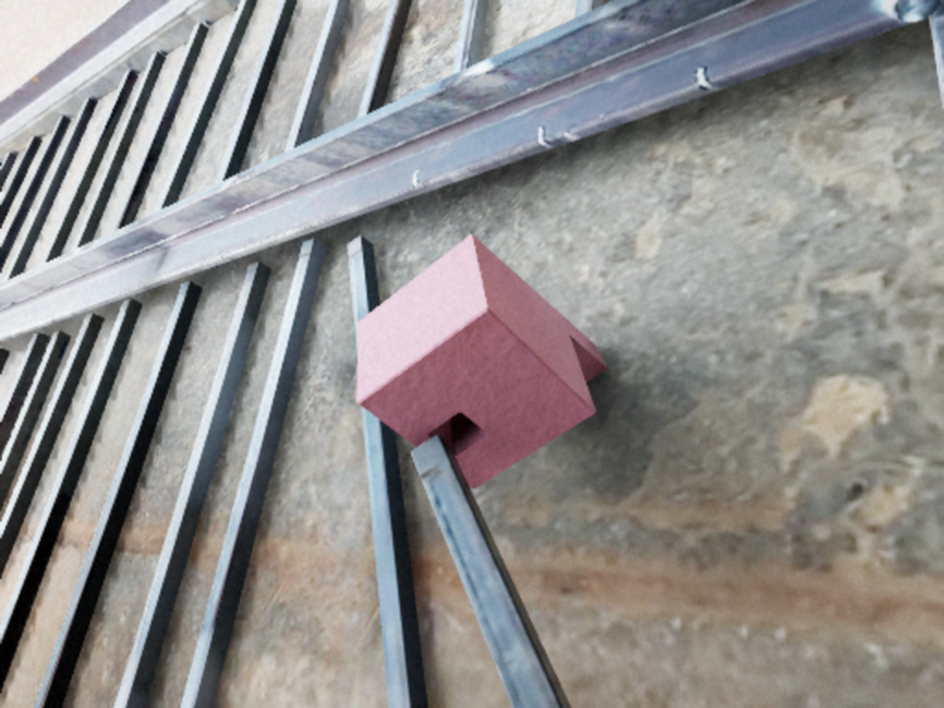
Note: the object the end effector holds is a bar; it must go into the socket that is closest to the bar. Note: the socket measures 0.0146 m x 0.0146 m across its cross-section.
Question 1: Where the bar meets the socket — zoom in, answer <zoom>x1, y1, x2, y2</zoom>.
<zoom>330, 340, 540, 550</zoom>
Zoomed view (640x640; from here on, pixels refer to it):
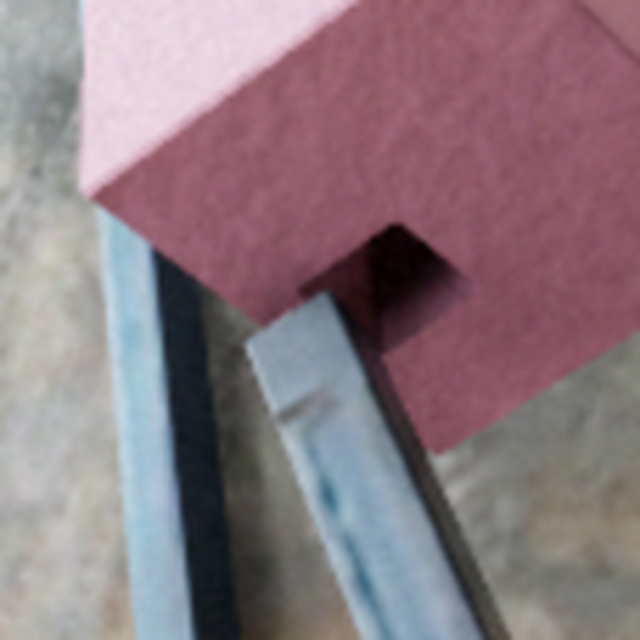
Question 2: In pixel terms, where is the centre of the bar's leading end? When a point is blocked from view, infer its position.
(309, 340)
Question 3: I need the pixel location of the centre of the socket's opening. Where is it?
(388, 290)
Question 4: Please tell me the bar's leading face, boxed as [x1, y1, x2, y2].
[241, 284, 375, 394]
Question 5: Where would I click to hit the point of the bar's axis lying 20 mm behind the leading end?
(366, 473)
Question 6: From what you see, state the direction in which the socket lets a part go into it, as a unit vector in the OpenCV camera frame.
[-0.11, -0.62, 0.78]
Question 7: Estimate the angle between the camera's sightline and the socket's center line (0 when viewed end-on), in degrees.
45
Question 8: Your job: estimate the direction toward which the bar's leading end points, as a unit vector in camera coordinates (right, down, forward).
[-0.33, -0.57, 0.75]
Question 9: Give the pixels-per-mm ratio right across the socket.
9.2
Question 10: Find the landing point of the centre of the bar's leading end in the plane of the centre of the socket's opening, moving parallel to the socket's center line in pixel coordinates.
(306, 313)
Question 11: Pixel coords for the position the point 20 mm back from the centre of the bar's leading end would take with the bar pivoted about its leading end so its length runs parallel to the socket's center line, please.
(322, 484)
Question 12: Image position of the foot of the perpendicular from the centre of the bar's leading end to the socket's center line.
(392, 317)
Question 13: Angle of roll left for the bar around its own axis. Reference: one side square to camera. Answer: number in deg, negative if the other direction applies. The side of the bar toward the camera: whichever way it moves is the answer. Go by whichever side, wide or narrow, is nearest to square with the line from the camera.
12
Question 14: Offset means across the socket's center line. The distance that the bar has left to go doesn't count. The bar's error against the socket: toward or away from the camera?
Away
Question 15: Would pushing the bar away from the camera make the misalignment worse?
Yes
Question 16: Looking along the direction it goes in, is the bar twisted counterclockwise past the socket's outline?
No.
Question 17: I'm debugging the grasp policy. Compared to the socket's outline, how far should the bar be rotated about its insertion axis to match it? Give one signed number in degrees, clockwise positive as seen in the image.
-13°
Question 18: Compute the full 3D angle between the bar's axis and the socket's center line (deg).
13
